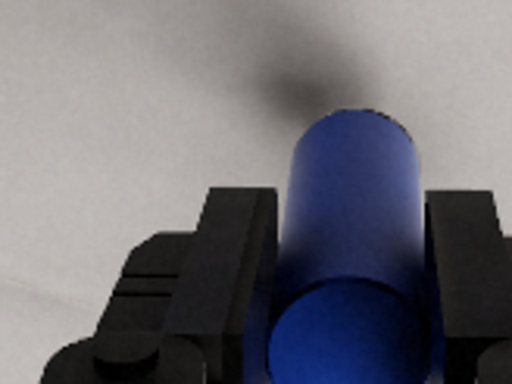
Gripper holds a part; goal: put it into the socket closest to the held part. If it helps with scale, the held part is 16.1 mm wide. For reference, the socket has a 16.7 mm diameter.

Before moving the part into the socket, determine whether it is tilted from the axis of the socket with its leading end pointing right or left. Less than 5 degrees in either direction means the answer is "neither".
neither
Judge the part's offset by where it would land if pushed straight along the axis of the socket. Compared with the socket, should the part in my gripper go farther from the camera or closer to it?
It should go farther from the camera.
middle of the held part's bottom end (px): [354, 168]
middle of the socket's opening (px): [356, 168]
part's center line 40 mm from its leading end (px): [349, 312]
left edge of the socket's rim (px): [293, 172]
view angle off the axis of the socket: 21 degrees
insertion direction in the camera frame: [-0.05, -0.28, 0.96]
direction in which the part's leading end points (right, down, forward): [-0.02, -0.28, 0.96]
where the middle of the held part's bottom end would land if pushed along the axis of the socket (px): [353, 140]
